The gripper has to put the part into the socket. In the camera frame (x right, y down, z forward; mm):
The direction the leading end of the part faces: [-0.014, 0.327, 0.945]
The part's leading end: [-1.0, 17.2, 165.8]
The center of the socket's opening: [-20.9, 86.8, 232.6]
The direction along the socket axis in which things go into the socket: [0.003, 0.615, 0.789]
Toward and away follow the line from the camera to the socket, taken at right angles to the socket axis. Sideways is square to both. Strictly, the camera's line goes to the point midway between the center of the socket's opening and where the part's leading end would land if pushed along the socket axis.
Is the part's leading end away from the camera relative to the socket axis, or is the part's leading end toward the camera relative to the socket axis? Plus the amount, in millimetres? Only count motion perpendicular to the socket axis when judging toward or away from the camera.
away, 10.9 mm
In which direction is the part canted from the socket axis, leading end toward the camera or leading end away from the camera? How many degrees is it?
away, 19°
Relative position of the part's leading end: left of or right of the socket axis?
right
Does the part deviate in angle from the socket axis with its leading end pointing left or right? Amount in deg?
right, 2°
